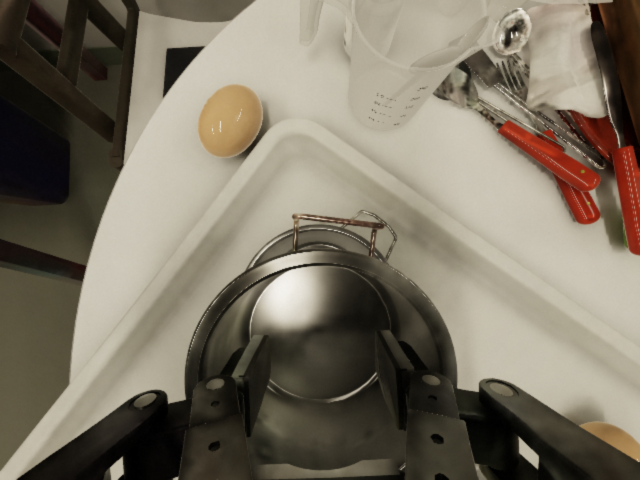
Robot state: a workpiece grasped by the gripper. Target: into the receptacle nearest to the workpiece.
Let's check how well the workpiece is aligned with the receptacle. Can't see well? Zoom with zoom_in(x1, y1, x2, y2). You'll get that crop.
zoom_in(160, 130, 510, 480)
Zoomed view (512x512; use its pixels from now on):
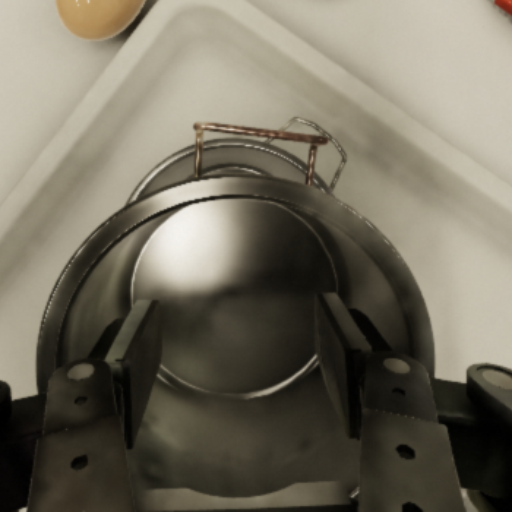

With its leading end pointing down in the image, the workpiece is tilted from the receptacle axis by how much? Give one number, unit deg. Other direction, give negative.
-11

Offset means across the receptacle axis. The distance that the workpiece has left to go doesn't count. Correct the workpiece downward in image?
No

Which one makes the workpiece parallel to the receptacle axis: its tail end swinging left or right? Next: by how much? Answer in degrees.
0°

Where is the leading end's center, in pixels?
(234, 296)

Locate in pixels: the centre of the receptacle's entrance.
(232, 257)

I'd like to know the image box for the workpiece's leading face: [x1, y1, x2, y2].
[122, 185, 345, 401]

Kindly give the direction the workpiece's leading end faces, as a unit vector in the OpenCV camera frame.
[-0.01, -0.08, 1.00]

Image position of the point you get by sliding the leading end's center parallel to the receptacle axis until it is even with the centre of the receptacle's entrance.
(234, 290)

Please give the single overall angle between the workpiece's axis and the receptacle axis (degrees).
11°
